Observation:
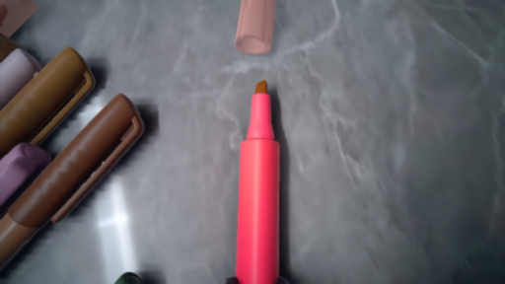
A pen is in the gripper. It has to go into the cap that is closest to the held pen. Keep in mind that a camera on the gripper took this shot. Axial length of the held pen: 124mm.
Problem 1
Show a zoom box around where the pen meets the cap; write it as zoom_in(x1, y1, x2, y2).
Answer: zoom_in(200, 10, 350, 160)
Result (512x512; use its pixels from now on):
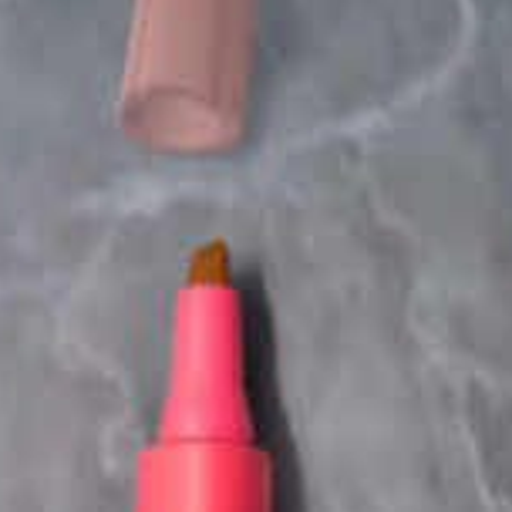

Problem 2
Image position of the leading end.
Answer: (213, 238)

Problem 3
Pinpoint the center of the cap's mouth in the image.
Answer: (175, 122)

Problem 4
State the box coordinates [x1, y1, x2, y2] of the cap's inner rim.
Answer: [133, 96, 218, 146]

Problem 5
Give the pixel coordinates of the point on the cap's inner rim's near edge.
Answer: (177, 96)

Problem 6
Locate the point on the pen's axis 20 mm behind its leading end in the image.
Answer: (210, 399)

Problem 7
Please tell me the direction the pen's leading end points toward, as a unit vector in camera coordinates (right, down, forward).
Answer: [0.03, -0.98, 0.19]

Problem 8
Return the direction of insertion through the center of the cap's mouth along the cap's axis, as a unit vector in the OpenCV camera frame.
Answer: [0.12, -0.97, 0.20]

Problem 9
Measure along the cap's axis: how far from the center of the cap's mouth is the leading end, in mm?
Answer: 15 mm

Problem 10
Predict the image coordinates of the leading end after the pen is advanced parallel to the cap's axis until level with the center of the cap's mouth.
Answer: (227, 127)

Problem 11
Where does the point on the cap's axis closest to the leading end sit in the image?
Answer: (160, 233)

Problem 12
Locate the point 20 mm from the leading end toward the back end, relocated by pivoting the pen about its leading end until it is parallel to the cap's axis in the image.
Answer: (193, 398)

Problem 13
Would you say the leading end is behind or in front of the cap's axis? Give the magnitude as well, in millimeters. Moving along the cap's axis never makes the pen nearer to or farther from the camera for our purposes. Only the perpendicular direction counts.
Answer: 0 mm

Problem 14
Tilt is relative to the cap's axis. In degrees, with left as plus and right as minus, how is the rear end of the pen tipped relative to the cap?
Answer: -5.5°

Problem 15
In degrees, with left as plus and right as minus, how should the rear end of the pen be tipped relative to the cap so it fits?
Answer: +5.5°
